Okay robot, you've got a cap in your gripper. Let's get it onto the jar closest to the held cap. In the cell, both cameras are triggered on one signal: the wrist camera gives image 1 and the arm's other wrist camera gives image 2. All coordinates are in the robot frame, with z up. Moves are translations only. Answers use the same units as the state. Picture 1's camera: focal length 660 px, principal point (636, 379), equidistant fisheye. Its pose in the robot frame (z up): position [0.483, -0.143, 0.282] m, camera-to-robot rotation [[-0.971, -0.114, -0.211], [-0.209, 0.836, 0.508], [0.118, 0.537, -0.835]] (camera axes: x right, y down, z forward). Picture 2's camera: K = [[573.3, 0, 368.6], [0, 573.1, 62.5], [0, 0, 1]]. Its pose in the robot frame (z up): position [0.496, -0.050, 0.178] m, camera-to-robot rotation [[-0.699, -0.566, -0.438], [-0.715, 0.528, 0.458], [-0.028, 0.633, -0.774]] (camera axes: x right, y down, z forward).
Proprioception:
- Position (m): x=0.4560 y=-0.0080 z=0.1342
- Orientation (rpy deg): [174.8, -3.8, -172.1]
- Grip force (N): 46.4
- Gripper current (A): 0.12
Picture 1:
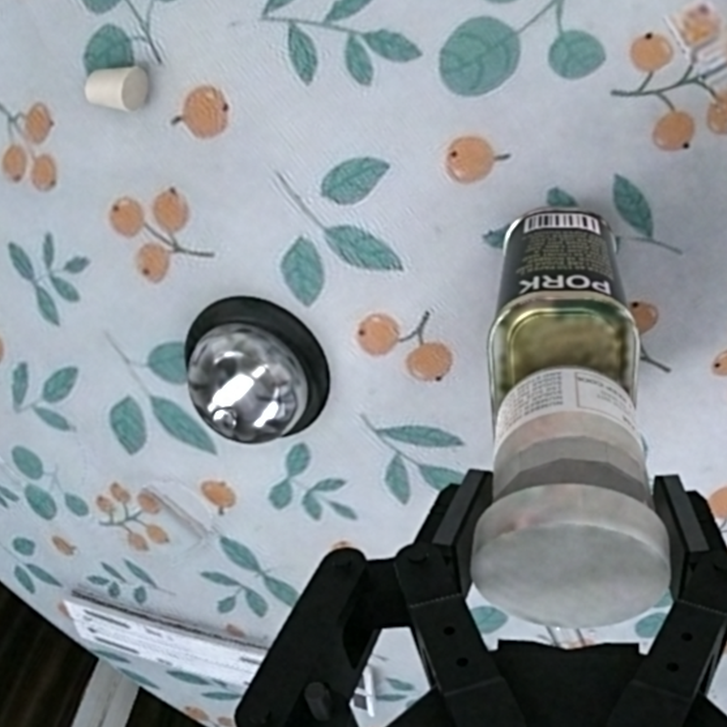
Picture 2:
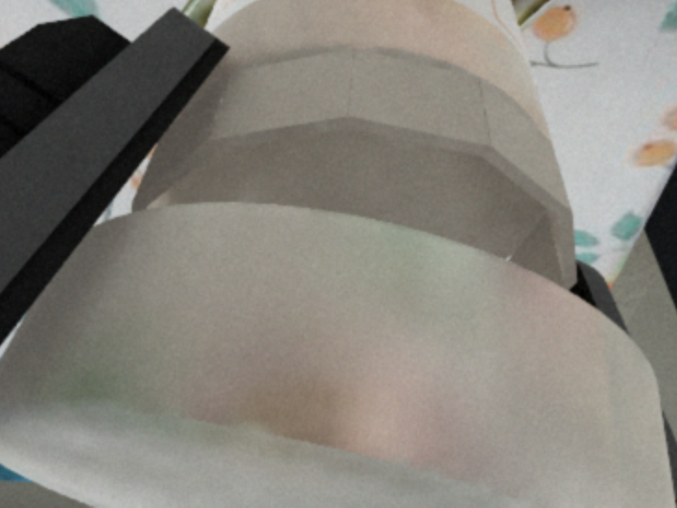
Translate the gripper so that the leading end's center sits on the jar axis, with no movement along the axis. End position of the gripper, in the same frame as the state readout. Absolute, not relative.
x=0.4552 y=-0.0079 z=0.1342
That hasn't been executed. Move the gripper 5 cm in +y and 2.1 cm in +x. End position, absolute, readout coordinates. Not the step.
x=0.4770 y=0.0420 z=0.1342
